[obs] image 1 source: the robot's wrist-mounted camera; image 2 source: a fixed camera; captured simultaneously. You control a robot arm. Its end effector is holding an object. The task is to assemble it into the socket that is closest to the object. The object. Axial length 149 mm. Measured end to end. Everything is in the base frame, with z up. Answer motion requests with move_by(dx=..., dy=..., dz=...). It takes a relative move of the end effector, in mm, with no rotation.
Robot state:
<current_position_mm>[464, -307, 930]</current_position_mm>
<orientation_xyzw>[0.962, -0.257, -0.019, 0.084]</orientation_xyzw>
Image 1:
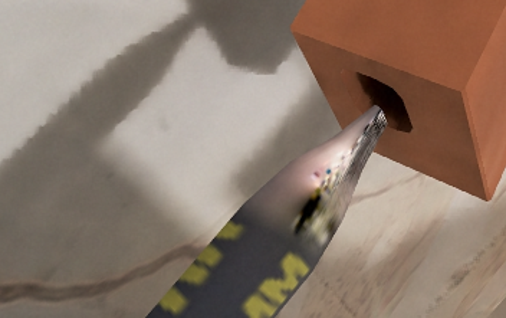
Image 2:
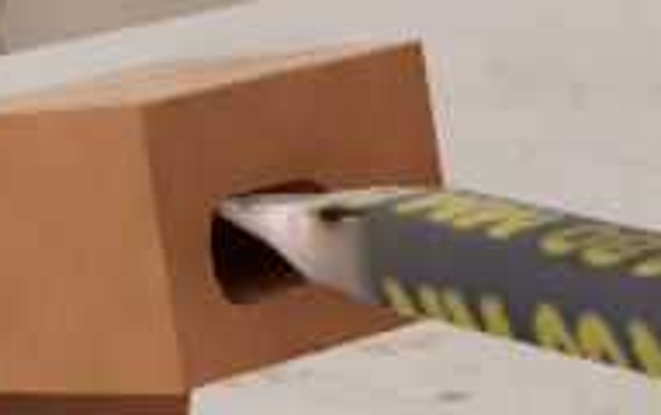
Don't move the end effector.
move_by(dx=0, dy=0, dz=0)

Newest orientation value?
[0.962, -0.257, -0.019, 0.084]
